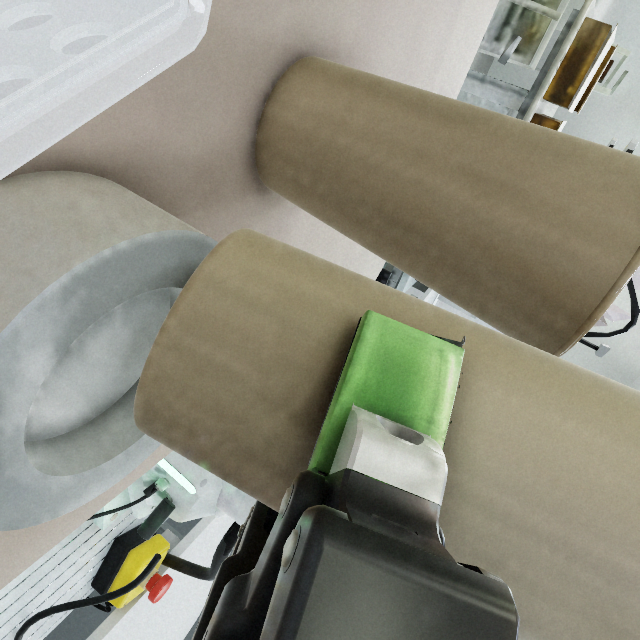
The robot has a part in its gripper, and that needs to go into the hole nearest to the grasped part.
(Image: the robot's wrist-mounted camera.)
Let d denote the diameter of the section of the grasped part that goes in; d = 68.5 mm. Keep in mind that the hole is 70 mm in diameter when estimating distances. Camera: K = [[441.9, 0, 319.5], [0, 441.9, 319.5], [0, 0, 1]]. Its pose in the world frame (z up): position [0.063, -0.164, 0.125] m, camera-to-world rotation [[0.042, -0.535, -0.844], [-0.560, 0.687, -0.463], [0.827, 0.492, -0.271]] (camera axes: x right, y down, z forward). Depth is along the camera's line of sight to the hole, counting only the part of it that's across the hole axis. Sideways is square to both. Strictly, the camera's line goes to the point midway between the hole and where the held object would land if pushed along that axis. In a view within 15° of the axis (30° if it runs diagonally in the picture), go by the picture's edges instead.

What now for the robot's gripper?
Tilt the part's back end 9° down in the image and 15° toward the camera, pivoting on its leading end. Move the part 24.8 mm down in the image and 16.1 mm away from the camera. Then push it straight in.
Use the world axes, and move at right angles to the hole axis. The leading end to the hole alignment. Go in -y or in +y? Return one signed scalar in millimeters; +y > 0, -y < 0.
20.5
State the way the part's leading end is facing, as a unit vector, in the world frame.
[0.21, 0.20, -0.96]
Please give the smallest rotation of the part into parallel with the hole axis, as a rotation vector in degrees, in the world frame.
[-12, 12, 0]
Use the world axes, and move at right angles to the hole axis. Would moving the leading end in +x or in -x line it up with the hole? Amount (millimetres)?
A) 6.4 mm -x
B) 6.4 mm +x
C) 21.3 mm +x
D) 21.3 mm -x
D
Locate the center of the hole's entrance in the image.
x=132, y=381
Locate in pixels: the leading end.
x=195, y=326
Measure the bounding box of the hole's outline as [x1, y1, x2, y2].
[24, 287, 207, 476]
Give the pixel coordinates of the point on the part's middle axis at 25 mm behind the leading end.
x=270, y=363
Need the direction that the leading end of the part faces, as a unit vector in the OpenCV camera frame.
[-0.90, -0.44, -0.01]
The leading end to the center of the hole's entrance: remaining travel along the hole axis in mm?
14.3 mm
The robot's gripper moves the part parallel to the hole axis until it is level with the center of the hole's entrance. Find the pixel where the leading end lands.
x=161, y=303
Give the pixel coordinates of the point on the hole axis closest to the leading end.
x=164, y=405
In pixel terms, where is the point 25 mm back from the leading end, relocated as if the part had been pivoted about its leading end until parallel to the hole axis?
x=262, y=369
